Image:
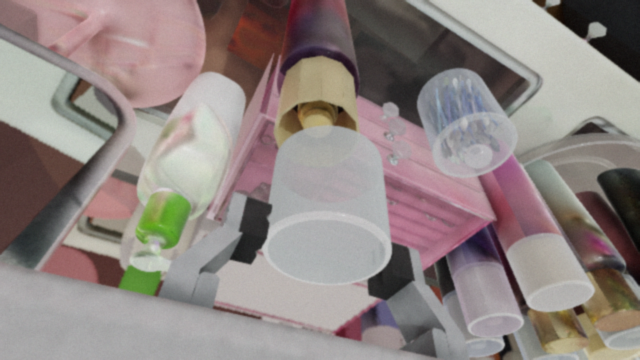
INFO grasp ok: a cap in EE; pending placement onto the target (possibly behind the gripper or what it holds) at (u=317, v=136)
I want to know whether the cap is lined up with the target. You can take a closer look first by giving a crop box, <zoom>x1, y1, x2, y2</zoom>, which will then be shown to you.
<zoom>220, 30, 460, 270</zoom>
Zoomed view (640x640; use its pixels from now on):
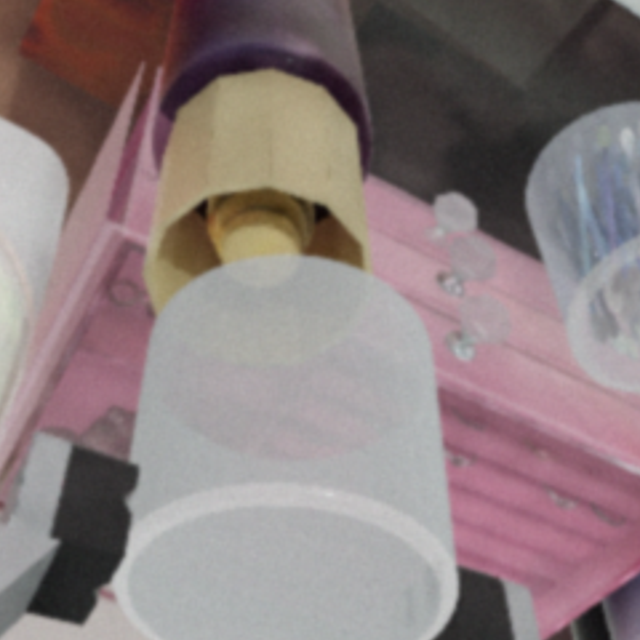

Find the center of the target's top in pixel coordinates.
(259, 282)

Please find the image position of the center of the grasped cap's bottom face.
(289, 367)

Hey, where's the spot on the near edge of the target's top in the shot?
(259, 179)

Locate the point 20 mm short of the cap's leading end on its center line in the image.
(285, 456)

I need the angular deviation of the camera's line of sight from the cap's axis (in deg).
44

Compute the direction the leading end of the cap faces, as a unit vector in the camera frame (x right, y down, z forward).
[0.05, -0.72, 0.69]

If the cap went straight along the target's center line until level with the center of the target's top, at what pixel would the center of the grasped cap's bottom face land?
(289, 295)

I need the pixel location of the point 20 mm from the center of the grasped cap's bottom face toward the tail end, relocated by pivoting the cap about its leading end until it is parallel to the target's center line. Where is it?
(290, 452)

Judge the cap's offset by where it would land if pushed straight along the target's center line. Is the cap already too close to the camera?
No

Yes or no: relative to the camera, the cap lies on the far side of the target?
Yes

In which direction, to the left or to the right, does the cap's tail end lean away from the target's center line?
left

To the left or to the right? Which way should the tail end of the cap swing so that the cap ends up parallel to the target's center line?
right

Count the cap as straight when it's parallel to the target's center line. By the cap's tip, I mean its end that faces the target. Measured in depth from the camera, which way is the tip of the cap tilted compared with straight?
Toward the camera

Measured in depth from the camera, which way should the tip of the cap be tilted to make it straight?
Away from the camera
